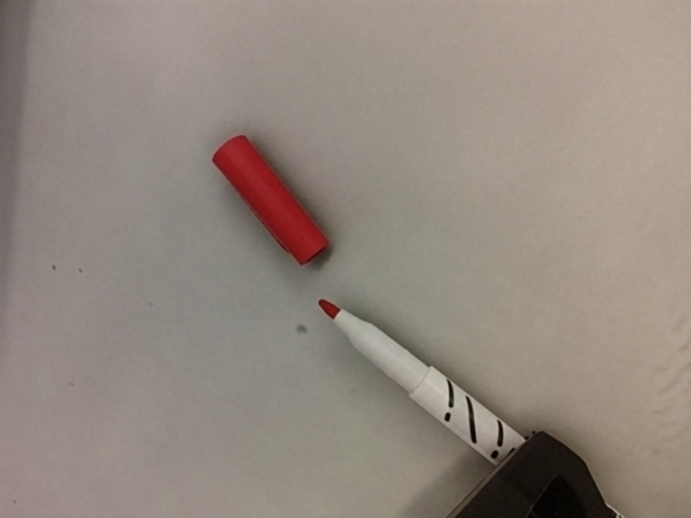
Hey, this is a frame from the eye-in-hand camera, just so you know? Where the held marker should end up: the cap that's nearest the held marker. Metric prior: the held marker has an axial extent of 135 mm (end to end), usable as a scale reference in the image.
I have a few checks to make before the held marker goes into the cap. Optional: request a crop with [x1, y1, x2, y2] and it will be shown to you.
[220, 190, 440, 410]
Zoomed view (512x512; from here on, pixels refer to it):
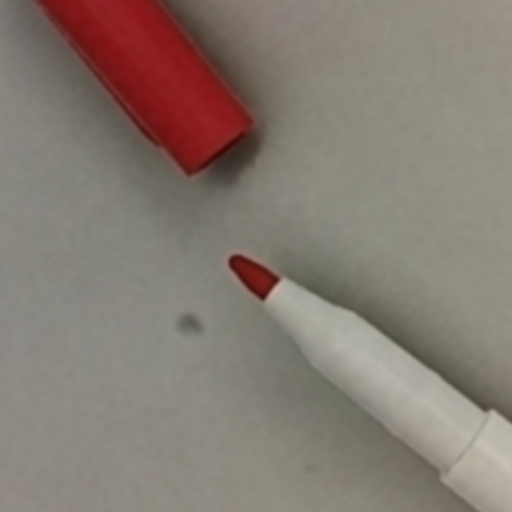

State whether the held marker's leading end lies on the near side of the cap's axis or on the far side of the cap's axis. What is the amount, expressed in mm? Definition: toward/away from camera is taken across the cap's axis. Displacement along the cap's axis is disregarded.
Unclear from this view: probably between 15.0 mm to the near side and 4.0 mm to the far side. A closer look or another angle would help.

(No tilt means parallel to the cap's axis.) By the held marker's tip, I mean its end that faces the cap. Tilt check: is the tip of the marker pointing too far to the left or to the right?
left

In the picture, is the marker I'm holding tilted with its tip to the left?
Yes

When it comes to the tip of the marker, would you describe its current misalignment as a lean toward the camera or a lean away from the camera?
Away

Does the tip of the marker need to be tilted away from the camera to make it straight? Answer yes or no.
no
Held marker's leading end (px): (230, 257)
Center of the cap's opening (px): (222, 150)
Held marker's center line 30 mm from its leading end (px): (429, 415)
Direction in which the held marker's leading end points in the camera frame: [-0.78, -0.61, 0.14]
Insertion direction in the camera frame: [-0.64, -0.77, 0.01]
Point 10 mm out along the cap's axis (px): (274, 213)

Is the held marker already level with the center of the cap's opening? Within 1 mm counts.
No
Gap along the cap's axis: 10.7 mm
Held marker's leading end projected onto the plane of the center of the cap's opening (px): (173, 188)
